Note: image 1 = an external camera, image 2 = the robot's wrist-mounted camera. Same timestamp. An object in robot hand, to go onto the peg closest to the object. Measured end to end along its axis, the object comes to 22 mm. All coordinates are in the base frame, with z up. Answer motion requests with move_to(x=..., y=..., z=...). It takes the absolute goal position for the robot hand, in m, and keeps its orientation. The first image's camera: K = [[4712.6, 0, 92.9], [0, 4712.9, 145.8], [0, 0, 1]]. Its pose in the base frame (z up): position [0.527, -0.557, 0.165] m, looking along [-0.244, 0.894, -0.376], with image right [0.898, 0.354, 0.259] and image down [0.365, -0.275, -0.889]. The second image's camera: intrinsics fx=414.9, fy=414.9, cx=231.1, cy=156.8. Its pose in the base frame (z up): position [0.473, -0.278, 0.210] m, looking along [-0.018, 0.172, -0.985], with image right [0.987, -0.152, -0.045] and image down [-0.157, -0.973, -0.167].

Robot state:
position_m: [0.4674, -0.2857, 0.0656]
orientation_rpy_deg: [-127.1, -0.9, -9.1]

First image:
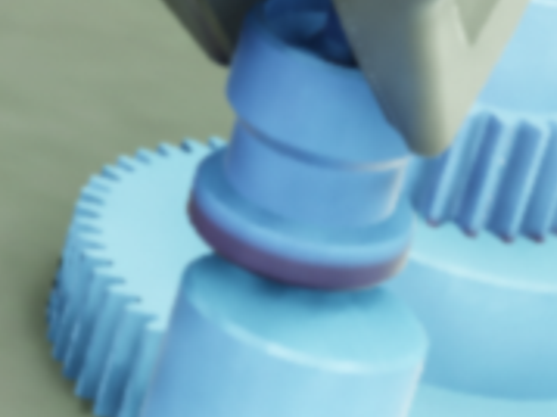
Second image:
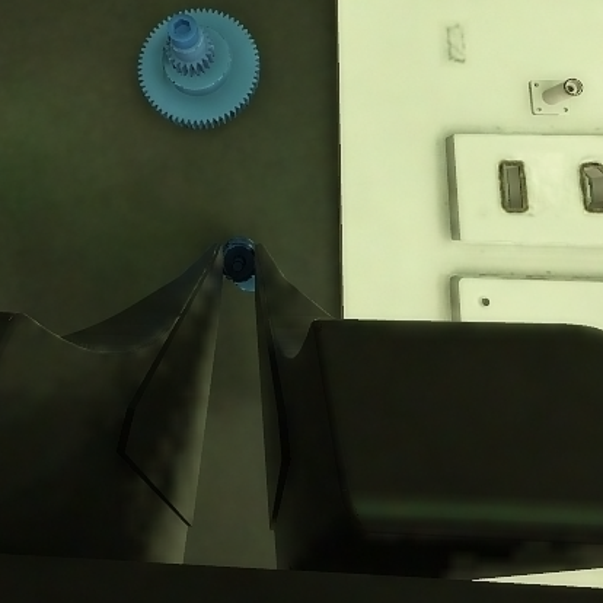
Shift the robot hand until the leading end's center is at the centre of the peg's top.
move_to(x=0.4706, y=-0.2911, z=0.0641)
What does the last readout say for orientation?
[-127.1, -0.9, -9.1]
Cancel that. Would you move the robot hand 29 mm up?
move_to(x=0.4674, y=-0.2857, z=0.0946)
